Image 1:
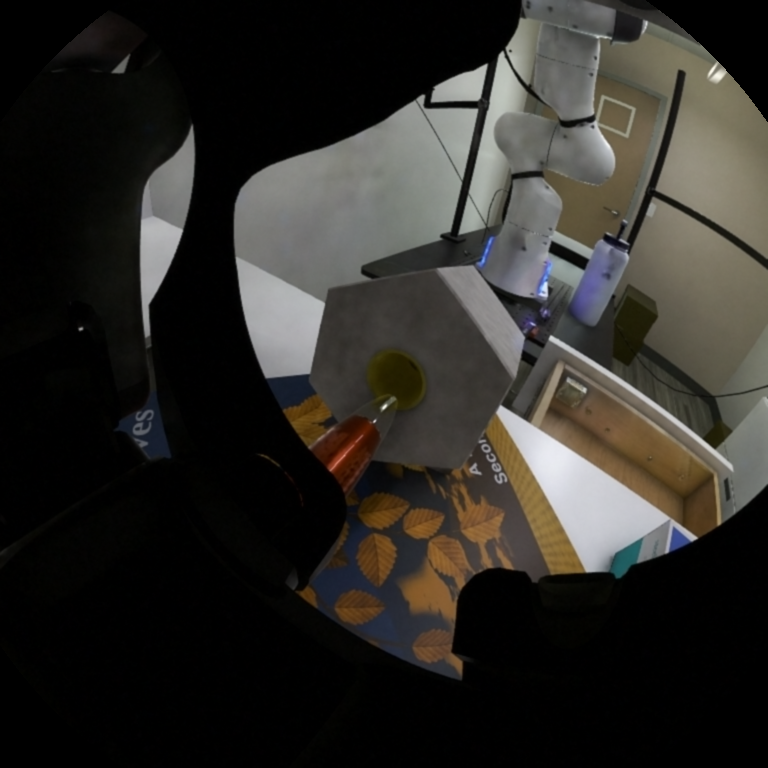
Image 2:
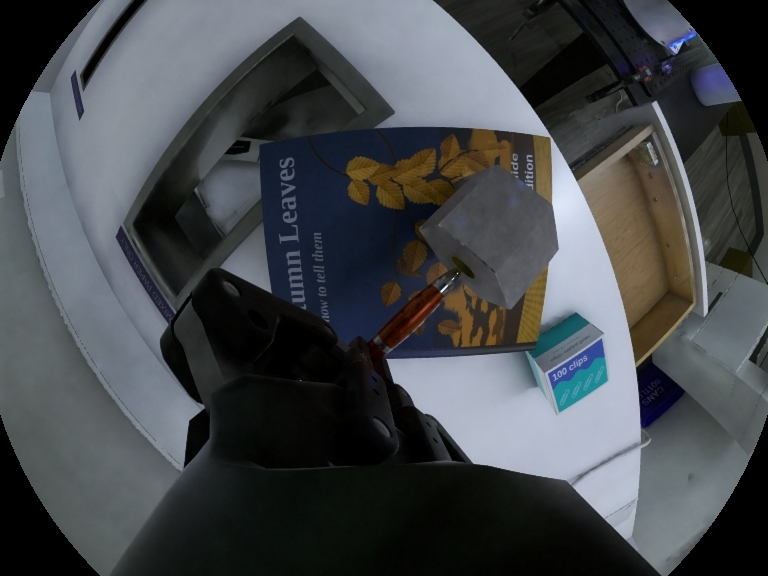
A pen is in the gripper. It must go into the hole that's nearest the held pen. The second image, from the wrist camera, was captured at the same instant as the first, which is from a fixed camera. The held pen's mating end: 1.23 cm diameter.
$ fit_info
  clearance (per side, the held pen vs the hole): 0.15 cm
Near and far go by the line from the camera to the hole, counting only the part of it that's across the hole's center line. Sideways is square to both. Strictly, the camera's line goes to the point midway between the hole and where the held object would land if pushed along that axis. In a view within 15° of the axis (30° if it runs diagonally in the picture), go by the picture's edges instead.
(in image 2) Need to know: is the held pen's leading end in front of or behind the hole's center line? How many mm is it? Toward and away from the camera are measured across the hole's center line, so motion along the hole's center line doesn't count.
behind, 5 mm
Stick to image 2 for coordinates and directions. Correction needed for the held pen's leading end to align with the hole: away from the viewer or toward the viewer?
toward
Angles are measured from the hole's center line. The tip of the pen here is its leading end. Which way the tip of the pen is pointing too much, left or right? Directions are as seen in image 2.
It points too much to the right.
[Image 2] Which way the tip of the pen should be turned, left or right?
It should be turned to the left.
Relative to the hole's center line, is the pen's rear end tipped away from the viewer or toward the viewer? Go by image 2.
away
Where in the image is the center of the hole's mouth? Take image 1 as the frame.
[395, 380]
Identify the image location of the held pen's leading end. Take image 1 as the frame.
[391, 399]
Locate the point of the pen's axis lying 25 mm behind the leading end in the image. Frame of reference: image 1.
[338, 458]
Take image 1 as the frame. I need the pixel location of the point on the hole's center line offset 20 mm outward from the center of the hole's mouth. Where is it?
[355, 413]
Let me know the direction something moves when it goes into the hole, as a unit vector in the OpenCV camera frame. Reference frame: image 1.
[0.45, -0.36, 0.82]
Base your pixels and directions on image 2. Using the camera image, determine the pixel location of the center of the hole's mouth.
[463, 267]
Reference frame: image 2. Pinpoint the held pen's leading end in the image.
[459, 269]
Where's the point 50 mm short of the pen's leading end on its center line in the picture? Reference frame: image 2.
[389, 336]
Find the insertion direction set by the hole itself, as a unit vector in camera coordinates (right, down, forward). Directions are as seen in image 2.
[0.70, -0.71, 0.00]
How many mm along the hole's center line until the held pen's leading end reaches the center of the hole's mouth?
1 mm
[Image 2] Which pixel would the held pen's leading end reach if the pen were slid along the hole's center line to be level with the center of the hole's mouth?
[460, 268]
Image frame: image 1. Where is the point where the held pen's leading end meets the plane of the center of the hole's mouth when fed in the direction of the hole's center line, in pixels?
[392, 398]
